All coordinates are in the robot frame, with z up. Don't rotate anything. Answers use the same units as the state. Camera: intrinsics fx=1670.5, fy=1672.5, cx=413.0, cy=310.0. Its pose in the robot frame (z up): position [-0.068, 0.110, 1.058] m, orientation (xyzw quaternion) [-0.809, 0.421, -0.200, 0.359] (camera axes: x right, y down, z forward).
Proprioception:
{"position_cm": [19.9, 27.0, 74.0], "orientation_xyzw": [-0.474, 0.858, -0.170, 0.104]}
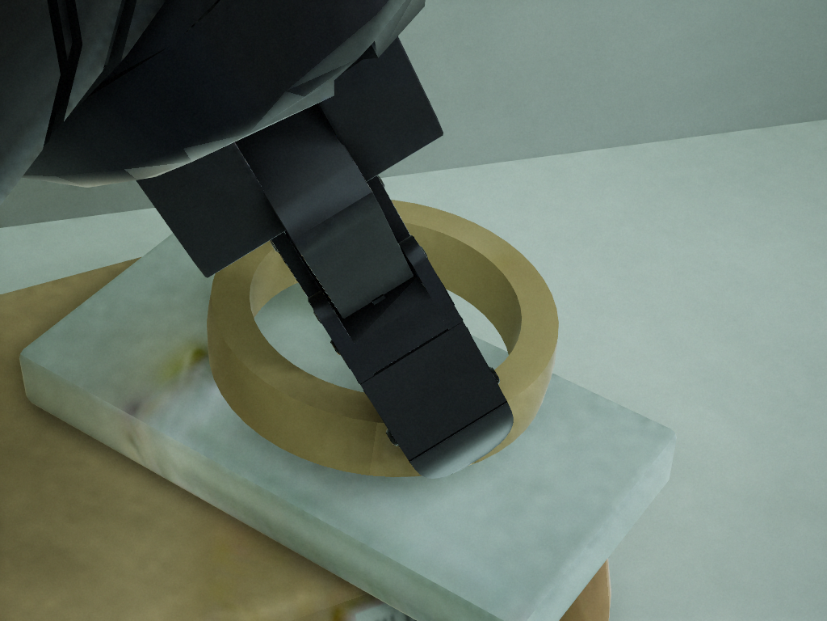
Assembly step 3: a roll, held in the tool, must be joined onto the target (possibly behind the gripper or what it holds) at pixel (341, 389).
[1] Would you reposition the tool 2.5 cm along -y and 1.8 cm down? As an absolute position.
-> [19.9, 24.5, 72.2]
